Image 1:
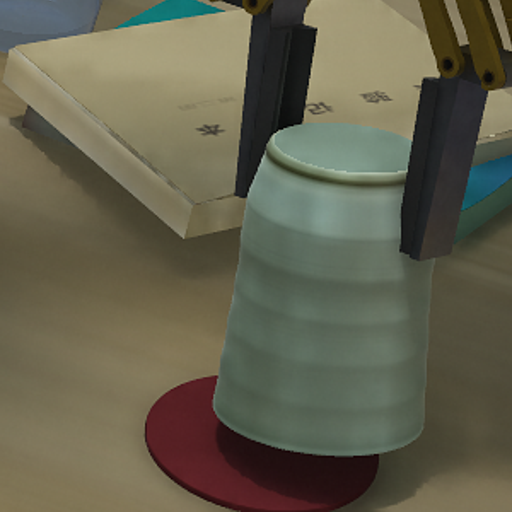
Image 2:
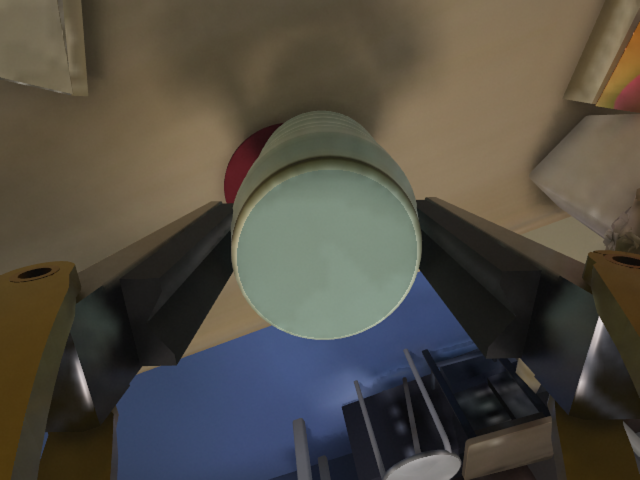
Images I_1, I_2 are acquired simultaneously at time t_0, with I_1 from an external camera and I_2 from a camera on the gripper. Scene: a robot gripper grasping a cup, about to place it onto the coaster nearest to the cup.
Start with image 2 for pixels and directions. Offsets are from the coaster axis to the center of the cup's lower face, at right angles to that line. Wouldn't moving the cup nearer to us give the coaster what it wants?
No
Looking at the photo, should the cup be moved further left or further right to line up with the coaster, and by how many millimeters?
Further left, 18.3 mm
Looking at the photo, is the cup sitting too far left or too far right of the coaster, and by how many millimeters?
Too far right, 18.3 mm
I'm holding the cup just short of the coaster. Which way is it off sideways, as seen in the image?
Right.
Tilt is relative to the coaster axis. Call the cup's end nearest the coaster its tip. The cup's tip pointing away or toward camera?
away
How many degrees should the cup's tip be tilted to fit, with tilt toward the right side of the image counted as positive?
-5°
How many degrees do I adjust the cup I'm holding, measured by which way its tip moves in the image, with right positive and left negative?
-5°
